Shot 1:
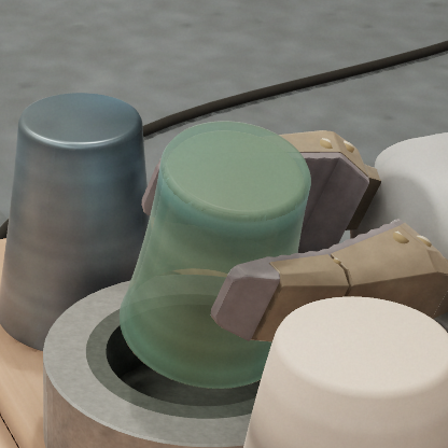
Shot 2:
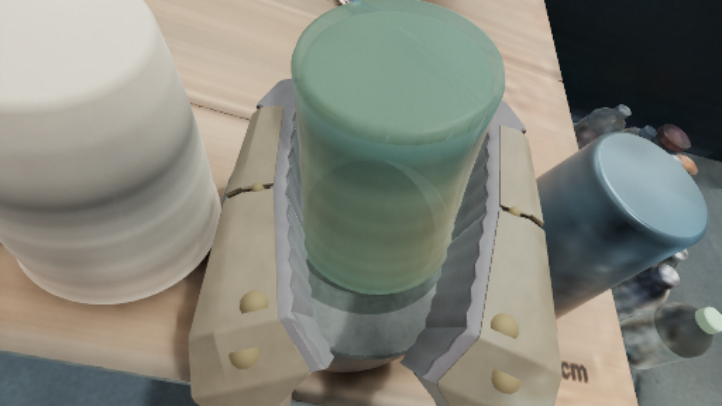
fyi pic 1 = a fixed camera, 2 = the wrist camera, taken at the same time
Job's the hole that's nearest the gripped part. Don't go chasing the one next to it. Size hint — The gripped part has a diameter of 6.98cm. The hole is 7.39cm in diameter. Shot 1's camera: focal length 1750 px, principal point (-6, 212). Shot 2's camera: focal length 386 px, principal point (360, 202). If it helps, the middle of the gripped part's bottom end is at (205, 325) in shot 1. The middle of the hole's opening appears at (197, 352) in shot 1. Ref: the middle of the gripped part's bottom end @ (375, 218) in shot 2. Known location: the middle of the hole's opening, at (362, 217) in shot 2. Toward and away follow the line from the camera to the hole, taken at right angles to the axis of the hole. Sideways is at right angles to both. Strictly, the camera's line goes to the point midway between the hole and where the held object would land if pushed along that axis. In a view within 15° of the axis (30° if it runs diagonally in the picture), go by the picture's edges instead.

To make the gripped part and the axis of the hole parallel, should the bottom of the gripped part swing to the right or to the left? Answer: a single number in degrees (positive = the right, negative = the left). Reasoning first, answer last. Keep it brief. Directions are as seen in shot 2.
Bottom at (375, 218)
50 mm back along its center line: (386, 143)
If it were straight, that would be at (420, 150)
The difference has a component of 32.6 px to the left
At about 2.99 px/mm, that's 32.6 / 2.99 = 10.9 mm
Its top leans asin(10.9 / 50) = 13° that way, so its bottom points to the right
So: -13

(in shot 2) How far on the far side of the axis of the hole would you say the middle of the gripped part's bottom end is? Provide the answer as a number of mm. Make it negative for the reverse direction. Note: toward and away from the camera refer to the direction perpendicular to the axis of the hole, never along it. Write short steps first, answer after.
Shot 2: bottom at (375, 218), hole at (362, 217)
Shot 1: bottom at (205, 325), hole at (197, 352)
Let g be the gap along the axis, d the offset away from shot 2's camera, and s the offset to the right in shot 2
s ≈ 5.6 mm
In shot 2 it looks 2.5 mm out along the axis: 0.53 g + 0.85 d - 0.02 s = 2.5
In shot 1 it looks 11.1 mm out along the axis: 0.83 g - 0.04 d + 0.55 s = 11.1
Solving: g = 9.5 mm, d = -2.9 mm
So: -2.9

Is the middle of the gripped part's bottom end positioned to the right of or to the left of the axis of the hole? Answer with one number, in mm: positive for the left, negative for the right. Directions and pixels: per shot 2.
-5.6
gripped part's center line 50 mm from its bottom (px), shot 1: (223, 234)
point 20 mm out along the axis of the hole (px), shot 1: (199, 310)
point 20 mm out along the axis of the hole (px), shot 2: (375, 195)
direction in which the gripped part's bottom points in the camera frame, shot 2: [-0.04, 0.53, 0.85]
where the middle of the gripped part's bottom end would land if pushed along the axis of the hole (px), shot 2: (369, 227)
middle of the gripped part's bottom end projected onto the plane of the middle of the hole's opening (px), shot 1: (204, 345)
